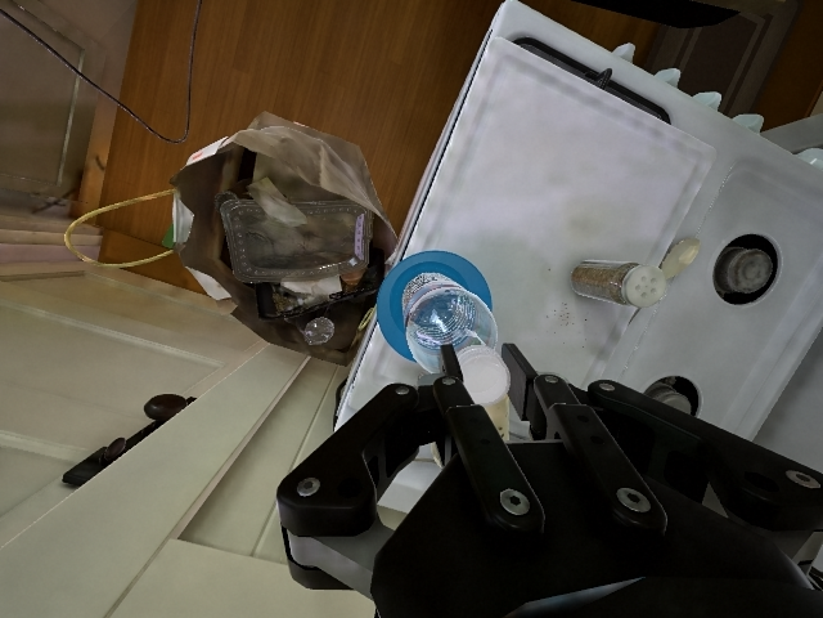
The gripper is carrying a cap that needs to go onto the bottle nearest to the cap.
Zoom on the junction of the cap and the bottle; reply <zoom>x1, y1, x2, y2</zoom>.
<zoom>410, 300, 540, 430</zoom>
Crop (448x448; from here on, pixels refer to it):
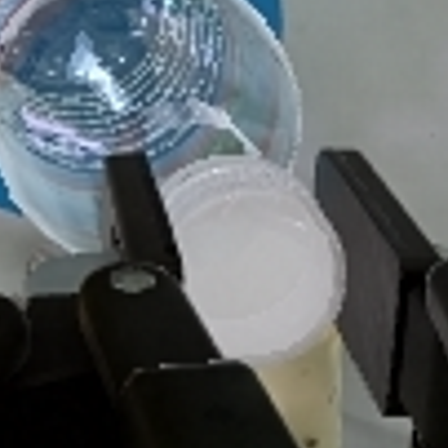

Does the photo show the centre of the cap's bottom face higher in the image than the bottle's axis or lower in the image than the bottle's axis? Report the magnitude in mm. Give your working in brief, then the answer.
Leading end at (231, 244), bottle at (197, 197)
Gap along the axis ≈ 9.9 mm
Pushed straight on, it lands at (214, 221)
Its miss has a component of 24.7 px down in the image
Scale that way ≈ 5.94 px/mm
Offset = 24.7 / 5.94 = 4.2 mm
Final answer: lower, 4.2 mm

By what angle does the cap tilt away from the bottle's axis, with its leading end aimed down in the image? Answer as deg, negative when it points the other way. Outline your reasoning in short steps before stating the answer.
Leading end at (231, 244)
10 mm back along its center line: (244, 268)
If it were straight, that would be at (249, 271)
The difference has a component of 2.4 px up in the image
At about 6.6 px/mm, that's 2.4 / 6.6 = 0.4 mm
Its rear end leans asin(0.4 / 10) = 2° that way, so its leading end points down in the image
Final answer: +2
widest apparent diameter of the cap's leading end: 188 px
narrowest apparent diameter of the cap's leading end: 177 px
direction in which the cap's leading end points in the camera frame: [0.01, -0.15, 0.99]
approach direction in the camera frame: [-0.07, -0.19, 0.98]
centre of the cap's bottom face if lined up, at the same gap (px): (213, 219)
